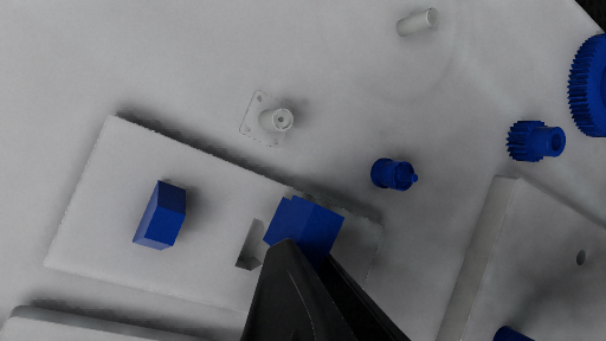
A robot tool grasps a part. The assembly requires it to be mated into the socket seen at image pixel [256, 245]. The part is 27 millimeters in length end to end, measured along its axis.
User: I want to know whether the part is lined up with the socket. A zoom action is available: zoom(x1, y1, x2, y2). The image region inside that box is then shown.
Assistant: zoom(190, 150, 360, 320)
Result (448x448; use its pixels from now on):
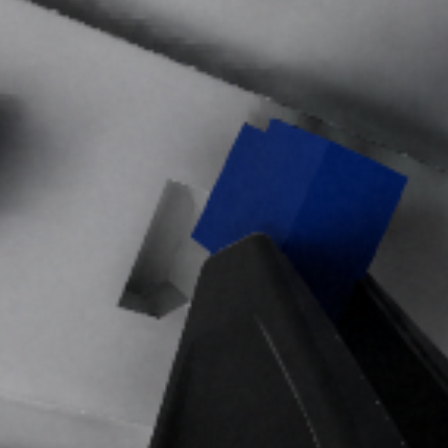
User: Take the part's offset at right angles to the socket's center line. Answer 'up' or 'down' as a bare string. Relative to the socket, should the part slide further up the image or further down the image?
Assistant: down
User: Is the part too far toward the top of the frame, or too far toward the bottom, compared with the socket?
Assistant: Too far toward the top
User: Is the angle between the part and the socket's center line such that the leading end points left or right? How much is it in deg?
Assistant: 0°
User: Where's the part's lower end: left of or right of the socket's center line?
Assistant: Right
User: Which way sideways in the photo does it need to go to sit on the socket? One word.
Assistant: left
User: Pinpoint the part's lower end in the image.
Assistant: [242, 190]
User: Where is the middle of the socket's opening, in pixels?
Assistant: [175, 252]
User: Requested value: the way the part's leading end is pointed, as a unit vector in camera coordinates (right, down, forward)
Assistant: [-0.43, -0.11, 0.90]
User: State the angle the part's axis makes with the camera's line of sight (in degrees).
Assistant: 27°
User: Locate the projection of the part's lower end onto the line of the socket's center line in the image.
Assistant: [190, 264]
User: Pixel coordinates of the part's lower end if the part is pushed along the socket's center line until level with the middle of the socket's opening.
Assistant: [226, 181]
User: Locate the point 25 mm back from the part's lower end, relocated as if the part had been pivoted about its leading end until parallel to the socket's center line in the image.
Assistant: [326, 237]
